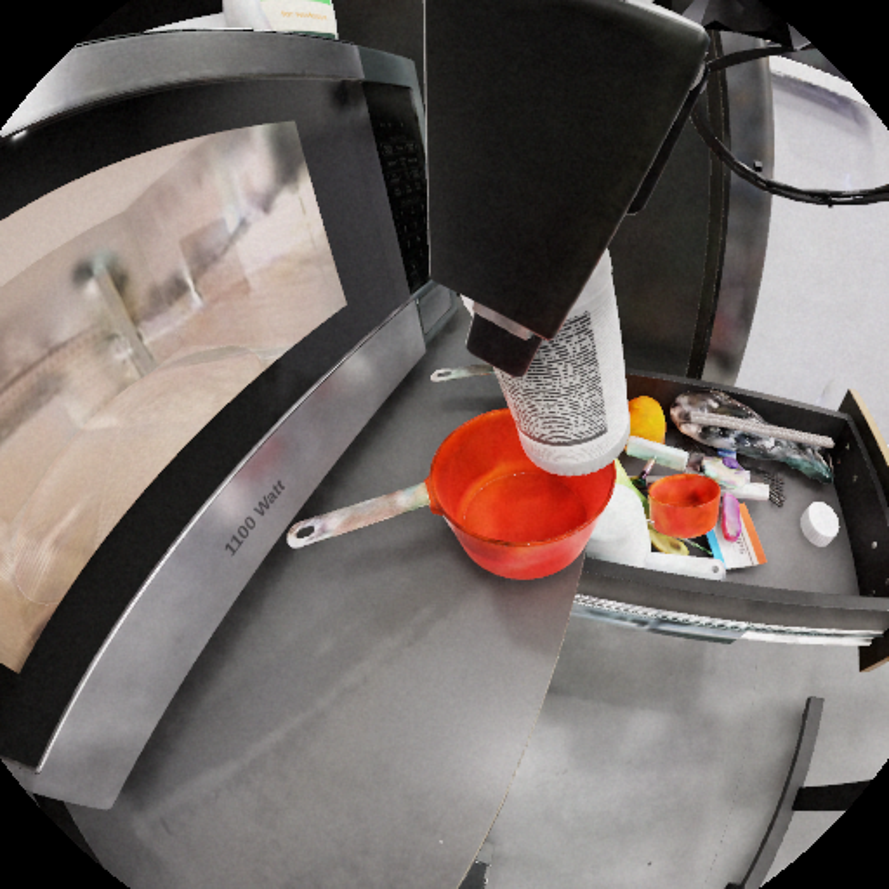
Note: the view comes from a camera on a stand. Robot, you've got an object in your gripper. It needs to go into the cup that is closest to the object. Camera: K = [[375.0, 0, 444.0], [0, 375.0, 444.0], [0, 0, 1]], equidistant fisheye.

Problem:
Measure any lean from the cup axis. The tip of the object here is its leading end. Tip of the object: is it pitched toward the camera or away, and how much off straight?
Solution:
Away, 6.1°

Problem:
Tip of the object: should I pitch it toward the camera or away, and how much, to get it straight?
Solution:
Toward, 6.1°

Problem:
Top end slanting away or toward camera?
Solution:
toward

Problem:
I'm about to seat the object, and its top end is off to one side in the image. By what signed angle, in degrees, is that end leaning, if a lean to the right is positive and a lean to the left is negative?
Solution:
-11.9°

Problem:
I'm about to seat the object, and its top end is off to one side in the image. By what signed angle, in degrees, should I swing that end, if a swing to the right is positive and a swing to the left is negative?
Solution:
11.9°

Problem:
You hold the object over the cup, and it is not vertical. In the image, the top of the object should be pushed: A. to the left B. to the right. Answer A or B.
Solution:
B

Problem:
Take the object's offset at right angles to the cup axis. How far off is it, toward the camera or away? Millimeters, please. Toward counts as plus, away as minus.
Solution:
-8.8 mm

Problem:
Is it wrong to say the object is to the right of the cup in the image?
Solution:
No
